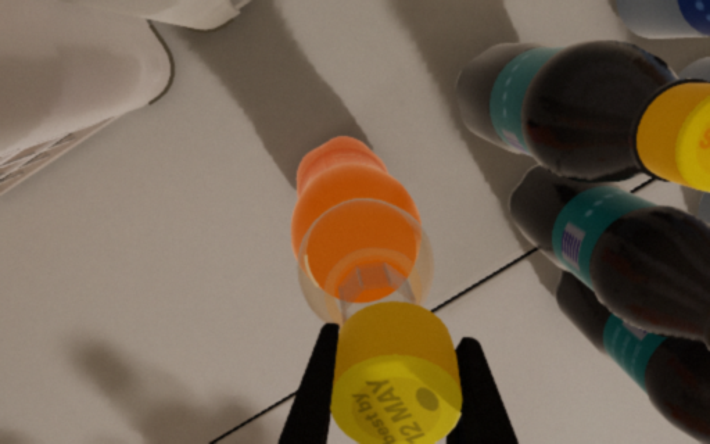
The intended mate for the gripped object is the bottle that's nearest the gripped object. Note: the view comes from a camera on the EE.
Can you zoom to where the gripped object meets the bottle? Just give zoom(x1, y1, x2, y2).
zoom(200, 134, 510, 444)
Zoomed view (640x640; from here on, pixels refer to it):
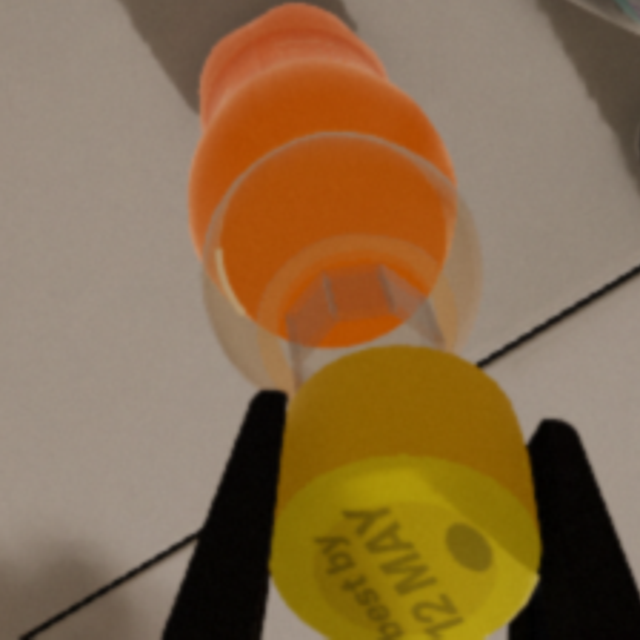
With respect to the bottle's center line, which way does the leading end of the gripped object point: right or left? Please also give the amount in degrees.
10 deg right
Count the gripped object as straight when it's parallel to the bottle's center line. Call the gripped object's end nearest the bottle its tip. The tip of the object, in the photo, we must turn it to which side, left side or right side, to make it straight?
left
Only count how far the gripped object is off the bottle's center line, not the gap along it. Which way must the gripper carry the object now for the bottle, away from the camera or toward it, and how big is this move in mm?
Away from the camera, 5 mm.
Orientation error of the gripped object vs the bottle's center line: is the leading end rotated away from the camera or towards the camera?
towards
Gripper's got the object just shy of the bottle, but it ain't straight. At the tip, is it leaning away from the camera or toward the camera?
Toward
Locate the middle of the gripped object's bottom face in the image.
(400, 443)
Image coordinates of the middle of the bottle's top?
(371, 379)
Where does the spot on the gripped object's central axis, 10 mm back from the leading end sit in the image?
(402, 506)
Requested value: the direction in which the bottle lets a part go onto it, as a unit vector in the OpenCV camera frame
[-0.09, -0.31, 0.95]
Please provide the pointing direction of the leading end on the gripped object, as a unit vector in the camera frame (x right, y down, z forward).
[0.04, -0.45, 0.89]
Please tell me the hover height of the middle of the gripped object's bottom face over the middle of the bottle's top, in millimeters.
25
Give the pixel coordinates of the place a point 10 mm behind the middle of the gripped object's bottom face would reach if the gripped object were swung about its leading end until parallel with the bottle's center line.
(415, 494)
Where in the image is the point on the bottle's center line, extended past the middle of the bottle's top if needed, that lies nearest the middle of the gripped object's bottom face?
(400, 484)
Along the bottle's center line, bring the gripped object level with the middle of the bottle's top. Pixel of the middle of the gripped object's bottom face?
(370, 343)
